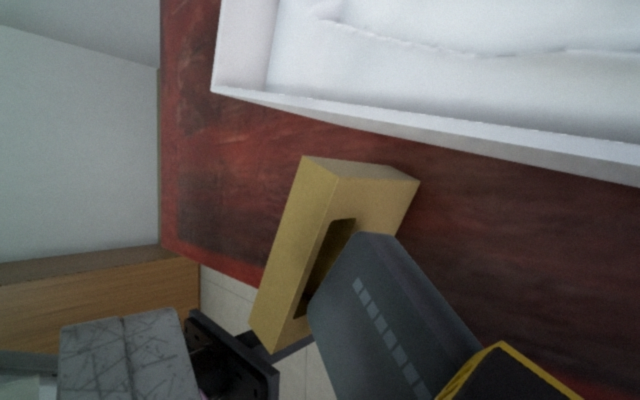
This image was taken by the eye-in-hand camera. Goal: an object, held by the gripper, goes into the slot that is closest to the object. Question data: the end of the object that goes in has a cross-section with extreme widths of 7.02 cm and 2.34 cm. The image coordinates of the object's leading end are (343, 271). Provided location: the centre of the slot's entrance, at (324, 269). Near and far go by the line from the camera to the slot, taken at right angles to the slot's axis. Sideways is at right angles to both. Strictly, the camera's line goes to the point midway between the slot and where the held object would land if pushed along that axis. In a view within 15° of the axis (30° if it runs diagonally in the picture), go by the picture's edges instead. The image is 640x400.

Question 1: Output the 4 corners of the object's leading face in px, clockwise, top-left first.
(353, 228), (385, 232), (334, 304), (304, 306)
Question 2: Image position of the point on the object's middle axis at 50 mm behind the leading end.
(389, 355)
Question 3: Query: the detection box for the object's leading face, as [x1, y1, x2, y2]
[304, 228, 385, 306]
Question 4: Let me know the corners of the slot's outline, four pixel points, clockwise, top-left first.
(331, 220), (357, 217), (318, 309), (291, 320)
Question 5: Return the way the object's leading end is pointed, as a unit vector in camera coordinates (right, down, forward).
[-0.36, -0.59, 0.72]
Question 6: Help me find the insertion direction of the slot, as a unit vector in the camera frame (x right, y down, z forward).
[-0.66, -0.46, 0.59]
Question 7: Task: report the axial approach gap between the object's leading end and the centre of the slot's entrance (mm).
11 mm
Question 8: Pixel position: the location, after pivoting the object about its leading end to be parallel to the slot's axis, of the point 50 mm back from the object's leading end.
(417, 334)
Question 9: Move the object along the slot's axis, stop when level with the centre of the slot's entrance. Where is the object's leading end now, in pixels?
(330, 260)
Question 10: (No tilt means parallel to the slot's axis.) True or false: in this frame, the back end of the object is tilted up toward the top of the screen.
False
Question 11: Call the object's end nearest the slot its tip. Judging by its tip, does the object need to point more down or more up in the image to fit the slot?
down
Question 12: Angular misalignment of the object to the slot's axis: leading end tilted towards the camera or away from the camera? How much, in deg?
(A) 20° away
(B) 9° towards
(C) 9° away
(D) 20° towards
C
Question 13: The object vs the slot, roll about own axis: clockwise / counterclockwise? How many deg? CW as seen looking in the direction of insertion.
clockwise, 1°
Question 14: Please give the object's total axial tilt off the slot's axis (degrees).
20°
